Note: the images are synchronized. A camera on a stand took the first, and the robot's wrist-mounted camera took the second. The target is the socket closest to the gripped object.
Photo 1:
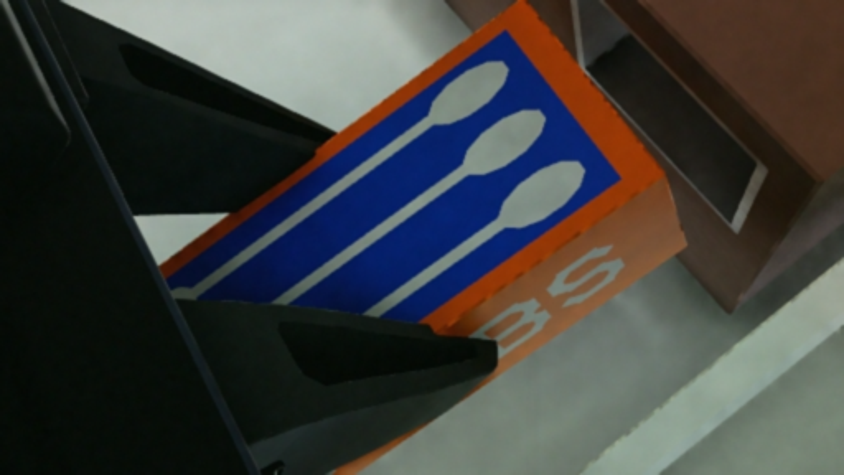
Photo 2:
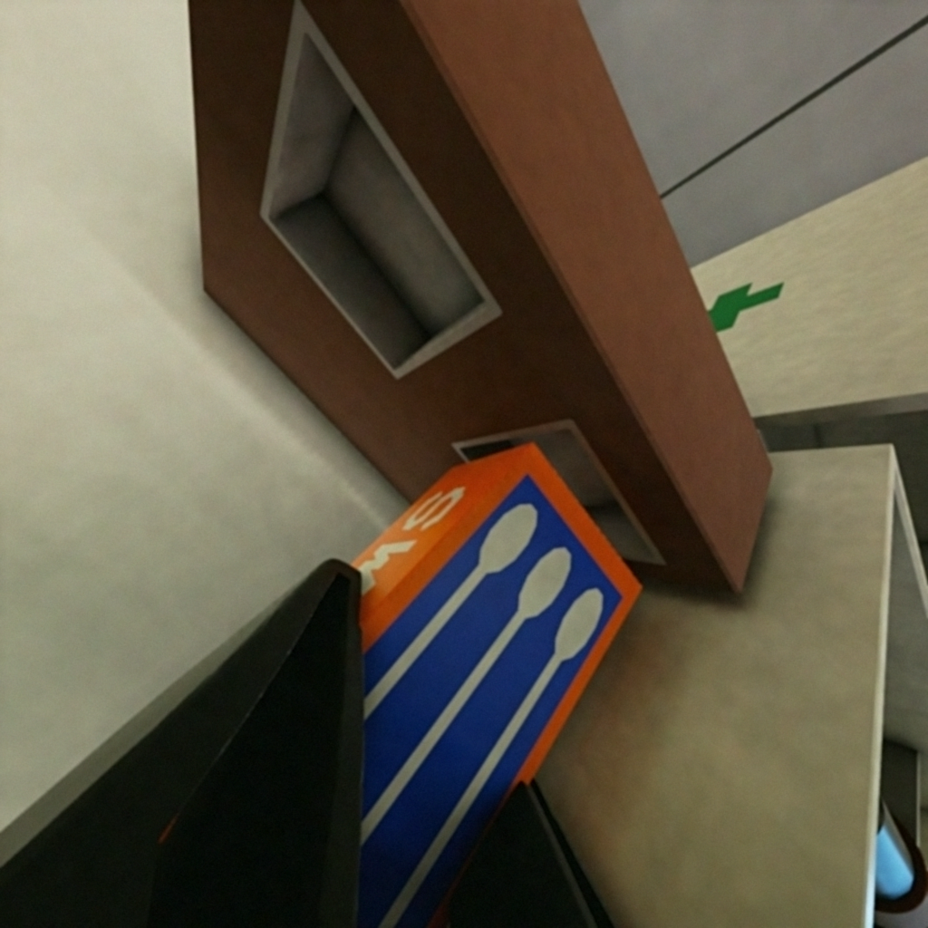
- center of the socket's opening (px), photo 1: (658, 109)
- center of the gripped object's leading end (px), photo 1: (609, 126)
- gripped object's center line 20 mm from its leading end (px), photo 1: (505, 201)
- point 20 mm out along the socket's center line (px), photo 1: (560, 189)
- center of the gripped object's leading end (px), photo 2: (534, 518)
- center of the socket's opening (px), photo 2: (548, 498)
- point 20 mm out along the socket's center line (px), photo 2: (505, 566)
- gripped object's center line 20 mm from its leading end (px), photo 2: (477, 587)
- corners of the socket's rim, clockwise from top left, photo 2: (458, 448), (569, 427), (655, 559), (535, 541)
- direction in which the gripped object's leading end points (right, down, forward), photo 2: [0.65, -0.63, 0.42]
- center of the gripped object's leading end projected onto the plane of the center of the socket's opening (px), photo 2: (551, 492)
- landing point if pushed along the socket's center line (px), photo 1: (649, 94)

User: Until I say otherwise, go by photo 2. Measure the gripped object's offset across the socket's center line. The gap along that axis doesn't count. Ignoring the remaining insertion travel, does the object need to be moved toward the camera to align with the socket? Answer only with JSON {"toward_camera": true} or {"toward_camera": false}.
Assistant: {"toward_camera": false}

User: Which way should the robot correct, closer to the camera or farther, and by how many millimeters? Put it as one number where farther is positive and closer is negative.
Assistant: +3.2 mm

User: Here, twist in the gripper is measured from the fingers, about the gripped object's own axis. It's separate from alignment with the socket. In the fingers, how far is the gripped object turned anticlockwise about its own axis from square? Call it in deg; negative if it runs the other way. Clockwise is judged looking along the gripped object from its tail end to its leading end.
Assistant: 0.5

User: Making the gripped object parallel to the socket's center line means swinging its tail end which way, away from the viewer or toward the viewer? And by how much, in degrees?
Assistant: 0.3° away

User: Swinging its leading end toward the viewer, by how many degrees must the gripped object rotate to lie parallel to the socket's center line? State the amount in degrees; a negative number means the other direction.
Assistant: 0.3

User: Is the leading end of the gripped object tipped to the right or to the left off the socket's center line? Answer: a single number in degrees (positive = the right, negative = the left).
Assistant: 6.5

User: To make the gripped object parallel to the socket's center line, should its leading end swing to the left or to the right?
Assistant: left

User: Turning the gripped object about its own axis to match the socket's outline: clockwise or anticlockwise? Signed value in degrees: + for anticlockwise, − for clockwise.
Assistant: -8.6

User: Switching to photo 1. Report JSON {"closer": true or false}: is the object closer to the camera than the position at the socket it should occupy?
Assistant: {"closer": true}

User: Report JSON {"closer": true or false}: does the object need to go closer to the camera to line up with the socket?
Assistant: {"closer": false}
